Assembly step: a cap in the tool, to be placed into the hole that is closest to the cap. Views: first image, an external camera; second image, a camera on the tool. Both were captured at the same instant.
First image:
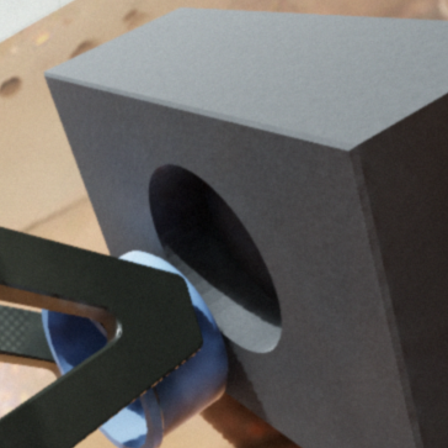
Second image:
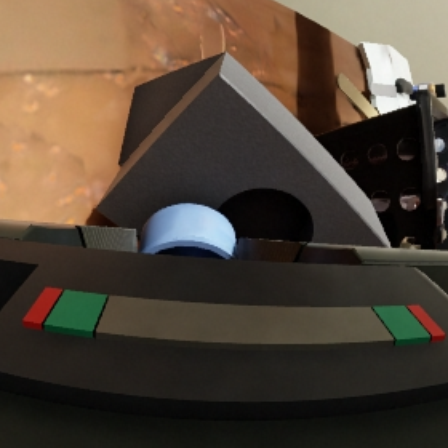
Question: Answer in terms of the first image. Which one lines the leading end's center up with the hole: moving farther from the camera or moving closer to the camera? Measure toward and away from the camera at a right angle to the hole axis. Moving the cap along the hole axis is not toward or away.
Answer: closer

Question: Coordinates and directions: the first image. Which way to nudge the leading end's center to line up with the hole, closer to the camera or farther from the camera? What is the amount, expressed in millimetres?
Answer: closer, 24 mm
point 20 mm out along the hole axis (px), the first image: (111, 318)

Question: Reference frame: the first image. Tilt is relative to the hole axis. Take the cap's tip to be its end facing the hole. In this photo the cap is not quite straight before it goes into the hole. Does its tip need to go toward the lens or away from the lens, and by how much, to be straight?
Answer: Toward the lens, 6.9°

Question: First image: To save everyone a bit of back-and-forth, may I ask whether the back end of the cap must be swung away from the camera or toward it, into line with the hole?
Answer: Away
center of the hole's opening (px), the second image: (262, 233)
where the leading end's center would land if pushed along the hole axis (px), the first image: (186, 315)
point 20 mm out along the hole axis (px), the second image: (263, 275)
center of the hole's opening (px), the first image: (210, 259)
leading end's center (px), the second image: (188, 238)
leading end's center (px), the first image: (176, 321)
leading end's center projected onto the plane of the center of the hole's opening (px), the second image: (189, 234)
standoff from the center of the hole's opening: 2 mm
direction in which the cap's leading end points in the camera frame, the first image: [0.80, -0.42, 0.42]
